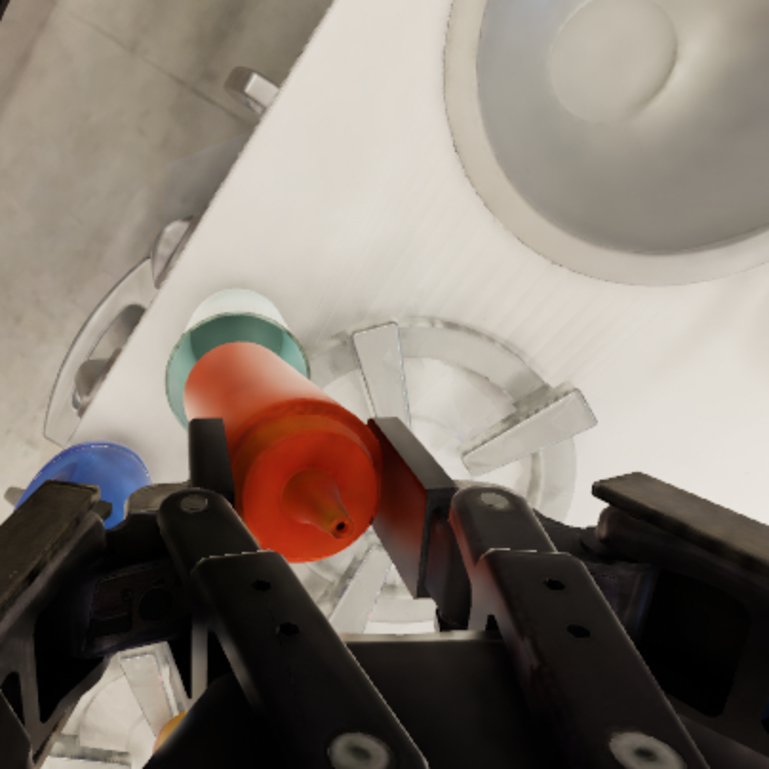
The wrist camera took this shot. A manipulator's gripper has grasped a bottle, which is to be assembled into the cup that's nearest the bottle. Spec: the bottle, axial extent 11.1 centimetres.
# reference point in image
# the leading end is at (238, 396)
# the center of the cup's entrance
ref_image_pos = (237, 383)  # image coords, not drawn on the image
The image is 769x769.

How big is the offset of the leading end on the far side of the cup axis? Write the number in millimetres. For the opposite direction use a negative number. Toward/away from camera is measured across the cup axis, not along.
0.6

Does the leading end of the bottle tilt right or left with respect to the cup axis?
Left

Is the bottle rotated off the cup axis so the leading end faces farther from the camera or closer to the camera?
Farther

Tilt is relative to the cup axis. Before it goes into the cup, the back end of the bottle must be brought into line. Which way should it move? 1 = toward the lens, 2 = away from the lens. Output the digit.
2
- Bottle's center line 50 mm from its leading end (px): (269, 439)
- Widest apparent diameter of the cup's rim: 140 px
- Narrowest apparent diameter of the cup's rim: 132 px
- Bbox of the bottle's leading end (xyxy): [183, 341, 293, 449]
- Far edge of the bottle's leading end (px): (240, 449)
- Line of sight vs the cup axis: 16 degrees
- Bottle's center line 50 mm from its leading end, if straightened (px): (239, 456)
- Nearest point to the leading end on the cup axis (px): (237, 394)
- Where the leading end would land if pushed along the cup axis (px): (238, 385)
